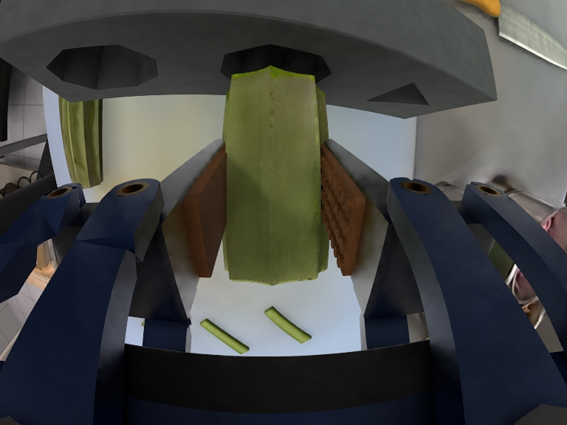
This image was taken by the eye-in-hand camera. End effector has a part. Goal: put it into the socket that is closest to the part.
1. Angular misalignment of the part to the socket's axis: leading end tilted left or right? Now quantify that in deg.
0°
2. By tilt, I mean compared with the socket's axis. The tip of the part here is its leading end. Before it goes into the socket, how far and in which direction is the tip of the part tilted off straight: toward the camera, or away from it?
7° away from the camera
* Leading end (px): (273, 88)
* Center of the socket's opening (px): (273, 71)
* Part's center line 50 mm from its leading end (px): (273, 217)
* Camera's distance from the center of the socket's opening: 11.0 cm
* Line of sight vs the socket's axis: 67°
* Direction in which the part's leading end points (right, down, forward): [0.00, -1.00, -0.01]
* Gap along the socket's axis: 8 mm
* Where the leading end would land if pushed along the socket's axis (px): (273, 71)
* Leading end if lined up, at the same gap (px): (273, 88)
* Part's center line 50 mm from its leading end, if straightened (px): (273, 216)
